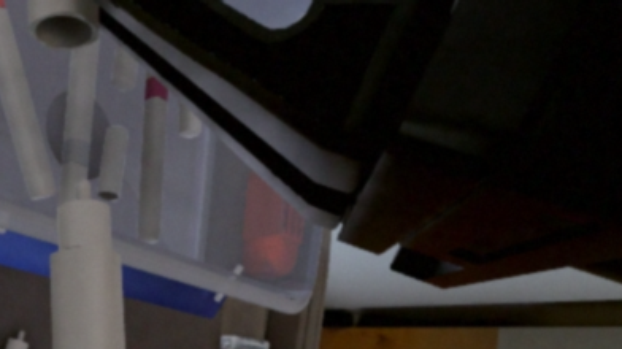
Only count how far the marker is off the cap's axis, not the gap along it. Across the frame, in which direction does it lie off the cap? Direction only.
right

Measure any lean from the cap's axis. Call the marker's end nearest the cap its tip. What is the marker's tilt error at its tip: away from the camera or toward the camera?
The tip is off by 9.7° away from the camera.

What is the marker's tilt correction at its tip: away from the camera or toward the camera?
The tip needs 9.7° toward the camera.

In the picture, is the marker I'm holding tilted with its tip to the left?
Yes
